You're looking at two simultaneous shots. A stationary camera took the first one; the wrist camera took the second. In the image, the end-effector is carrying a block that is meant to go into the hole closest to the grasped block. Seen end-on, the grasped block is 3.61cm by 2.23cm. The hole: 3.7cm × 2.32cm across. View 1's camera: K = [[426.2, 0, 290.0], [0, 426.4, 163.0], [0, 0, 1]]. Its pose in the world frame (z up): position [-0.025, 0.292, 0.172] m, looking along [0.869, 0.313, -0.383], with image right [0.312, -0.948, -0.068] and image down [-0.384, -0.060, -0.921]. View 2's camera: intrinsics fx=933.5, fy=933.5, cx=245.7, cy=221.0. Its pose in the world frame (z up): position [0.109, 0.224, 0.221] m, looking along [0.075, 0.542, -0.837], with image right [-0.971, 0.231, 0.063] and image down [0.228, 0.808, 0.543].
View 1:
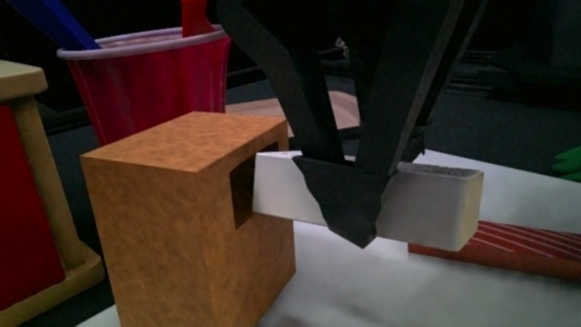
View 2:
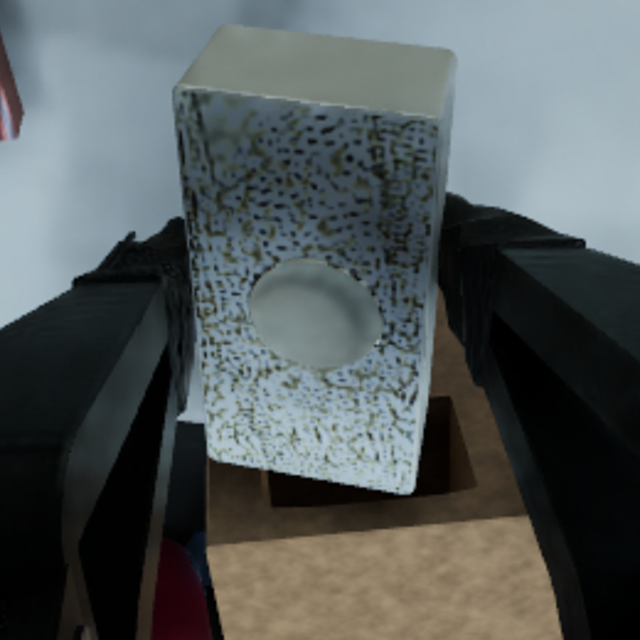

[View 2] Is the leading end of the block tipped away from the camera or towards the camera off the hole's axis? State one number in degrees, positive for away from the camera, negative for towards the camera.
1
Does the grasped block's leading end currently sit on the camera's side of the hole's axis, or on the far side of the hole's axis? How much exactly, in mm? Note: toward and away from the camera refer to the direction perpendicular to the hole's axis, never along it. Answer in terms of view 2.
Far side, 0.6 mm
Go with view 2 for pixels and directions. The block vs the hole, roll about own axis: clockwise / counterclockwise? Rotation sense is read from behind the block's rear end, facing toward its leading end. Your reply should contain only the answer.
Clockwise
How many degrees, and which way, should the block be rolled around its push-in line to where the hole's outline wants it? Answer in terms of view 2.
17° counterclockwise.
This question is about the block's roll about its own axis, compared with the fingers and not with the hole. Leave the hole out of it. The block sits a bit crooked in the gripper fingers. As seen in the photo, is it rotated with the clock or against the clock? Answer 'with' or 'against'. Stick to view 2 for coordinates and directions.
with
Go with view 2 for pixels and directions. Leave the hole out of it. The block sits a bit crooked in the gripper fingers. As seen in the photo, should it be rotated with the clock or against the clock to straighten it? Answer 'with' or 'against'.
against
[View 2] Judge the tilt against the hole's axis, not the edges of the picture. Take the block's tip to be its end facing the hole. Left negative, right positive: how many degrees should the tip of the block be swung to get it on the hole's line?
4°
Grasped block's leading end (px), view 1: (277,178)
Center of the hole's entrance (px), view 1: (258,181)
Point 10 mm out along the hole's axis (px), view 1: (281,184)
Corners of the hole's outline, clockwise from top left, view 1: (228,170), (278,138), (281,190), (235,230)
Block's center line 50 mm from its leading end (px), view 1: (403,197)
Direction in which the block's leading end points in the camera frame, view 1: [-0.87, -0.11, 0.47]
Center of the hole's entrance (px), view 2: (362,450)
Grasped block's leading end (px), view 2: (320,432)
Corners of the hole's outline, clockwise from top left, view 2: (258,414), (450,395), (479,491), (263,512)
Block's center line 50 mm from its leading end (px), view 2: (318,200)
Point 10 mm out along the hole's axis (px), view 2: (359,411)
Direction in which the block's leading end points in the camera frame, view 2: [0.05, 0.82, 0.56]
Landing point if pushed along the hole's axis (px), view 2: (321,450)
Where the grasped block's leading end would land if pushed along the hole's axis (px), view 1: (267,177)
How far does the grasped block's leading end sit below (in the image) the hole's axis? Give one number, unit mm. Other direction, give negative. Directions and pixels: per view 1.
-2.2
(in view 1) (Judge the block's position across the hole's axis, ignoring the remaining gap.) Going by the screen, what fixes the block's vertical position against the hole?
Bring it lower
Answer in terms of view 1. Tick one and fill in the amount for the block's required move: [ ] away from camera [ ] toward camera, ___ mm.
Toward camera, 6.9 mm
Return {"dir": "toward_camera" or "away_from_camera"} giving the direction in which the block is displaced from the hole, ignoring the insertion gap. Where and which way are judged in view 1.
{"dir": "away_from_camera"}
